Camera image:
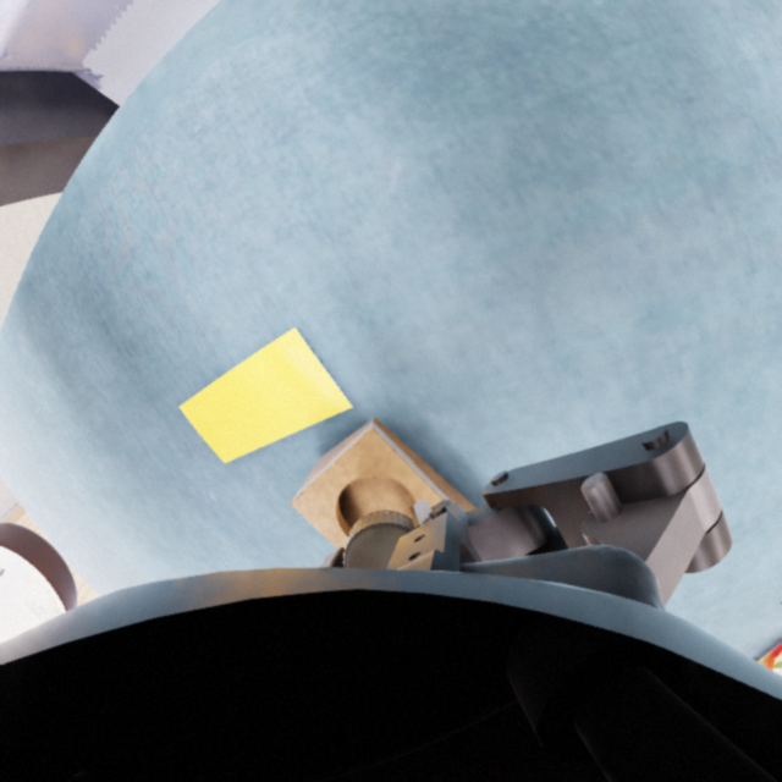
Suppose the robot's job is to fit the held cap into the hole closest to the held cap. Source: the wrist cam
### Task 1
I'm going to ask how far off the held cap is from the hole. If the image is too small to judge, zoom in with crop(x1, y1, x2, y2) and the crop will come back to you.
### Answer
crop(290, 440, 460, 610)
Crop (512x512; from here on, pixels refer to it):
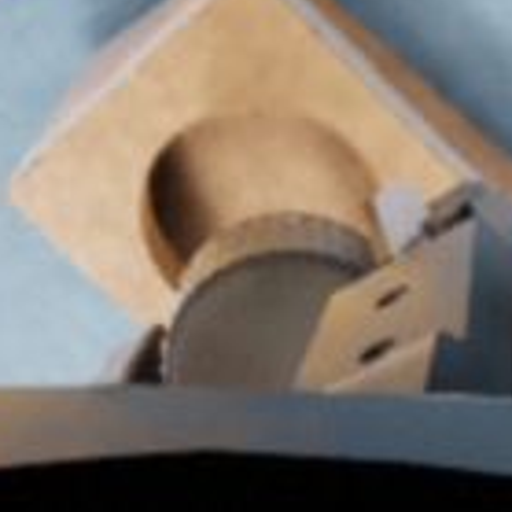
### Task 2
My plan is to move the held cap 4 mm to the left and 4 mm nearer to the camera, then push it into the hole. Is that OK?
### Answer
Not yet. Tilt the held cap's tail end 8.8° further from the camera, pivoting on its leading end. Then make that move, and push it straight in.
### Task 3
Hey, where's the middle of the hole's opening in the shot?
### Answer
[262, 221]
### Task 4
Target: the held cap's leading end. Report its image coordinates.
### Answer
[294, 327]
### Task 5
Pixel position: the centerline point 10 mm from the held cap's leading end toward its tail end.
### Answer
[295, 352]
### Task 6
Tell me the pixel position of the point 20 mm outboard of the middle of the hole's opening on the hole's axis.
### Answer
[260, 276]
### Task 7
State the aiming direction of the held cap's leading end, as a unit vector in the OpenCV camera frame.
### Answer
[-0.02, 0.09, 1.00]
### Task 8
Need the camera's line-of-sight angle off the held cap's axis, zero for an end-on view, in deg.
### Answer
17.5°
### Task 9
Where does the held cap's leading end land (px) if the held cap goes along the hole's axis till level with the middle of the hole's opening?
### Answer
[292, 245]
